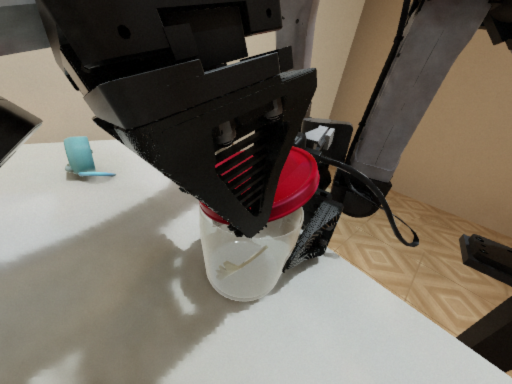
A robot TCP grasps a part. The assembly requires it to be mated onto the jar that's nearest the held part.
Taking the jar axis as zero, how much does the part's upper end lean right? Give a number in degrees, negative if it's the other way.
-20

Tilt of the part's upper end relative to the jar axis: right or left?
left

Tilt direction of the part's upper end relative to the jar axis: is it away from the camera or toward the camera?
toward

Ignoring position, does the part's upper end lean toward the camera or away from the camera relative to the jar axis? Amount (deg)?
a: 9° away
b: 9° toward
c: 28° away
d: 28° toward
b

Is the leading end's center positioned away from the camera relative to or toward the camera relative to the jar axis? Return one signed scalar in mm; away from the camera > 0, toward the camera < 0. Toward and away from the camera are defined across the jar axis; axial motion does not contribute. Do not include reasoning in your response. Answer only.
-0.2

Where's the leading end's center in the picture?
(256, 181)

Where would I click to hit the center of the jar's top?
(253, 202)

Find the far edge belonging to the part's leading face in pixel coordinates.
(258, 155)

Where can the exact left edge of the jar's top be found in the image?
(202, 194)

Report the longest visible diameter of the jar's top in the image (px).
105 px

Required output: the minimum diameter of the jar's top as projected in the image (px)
58 px

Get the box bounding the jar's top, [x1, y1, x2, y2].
[199, 179, 304, 239]

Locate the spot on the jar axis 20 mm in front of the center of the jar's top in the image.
(256, 182)

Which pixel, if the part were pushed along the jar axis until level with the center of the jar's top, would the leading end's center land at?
(253, 202)
